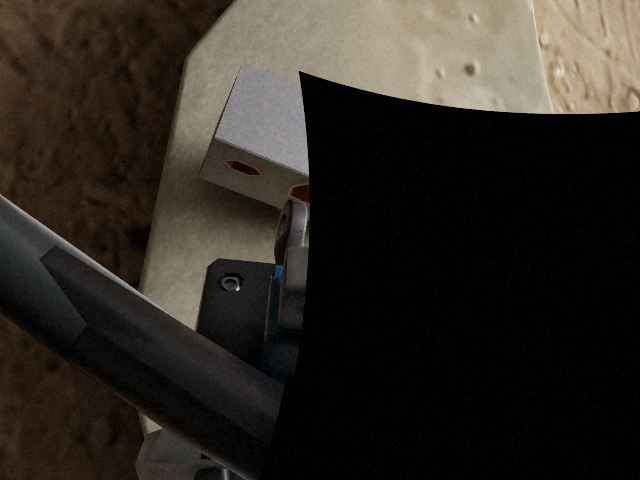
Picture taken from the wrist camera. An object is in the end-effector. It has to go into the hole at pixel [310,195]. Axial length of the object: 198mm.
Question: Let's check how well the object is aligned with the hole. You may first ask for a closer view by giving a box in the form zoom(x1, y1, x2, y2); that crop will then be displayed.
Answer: zoom(250, 120, 370, 240)
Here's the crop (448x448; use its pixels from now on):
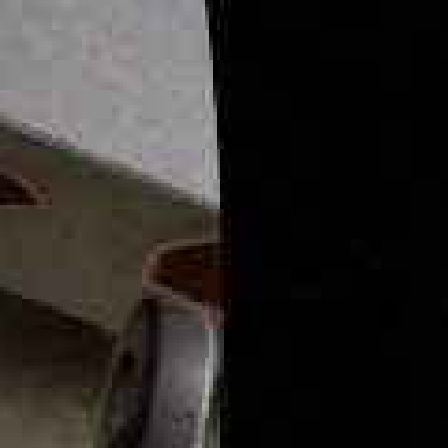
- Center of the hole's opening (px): [224, 280]
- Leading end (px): [164, 304]
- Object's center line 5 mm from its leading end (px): [159, 357]
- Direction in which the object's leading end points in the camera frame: [0.08, -0.96, 0.28]
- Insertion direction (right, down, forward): [0.31, -0.94, 0.17]
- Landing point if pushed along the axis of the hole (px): [186, 239]
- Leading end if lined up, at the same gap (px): [203, 341]
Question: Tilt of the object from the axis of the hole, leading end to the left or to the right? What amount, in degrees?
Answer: 12 degrees left
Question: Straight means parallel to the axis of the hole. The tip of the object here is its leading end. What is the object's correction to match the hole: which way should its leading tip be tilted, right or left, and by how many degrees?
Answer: Right, 12 degrees
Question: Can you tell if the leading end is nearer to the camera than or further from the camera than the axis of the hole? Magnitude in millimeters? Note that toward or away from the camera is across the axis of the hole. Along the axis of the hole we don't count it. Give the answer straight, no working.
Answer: 9 mm nearer
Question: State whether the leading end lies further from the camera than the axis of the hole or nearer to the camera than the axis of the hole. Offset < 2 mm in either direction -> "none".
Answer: Nearer
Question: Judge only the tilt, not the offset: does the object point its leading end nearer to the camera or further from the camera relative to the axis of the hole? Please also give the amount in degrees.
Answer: 7 degrees further
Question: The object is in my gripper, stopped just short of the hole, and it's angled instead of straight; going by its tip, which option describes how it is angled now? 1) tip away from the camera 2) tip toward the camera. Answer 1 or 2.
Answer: 1
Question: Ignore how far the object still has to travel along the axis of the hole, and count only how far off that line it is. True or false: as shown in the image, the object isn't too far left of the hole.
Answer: False
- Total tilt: 14 degrees
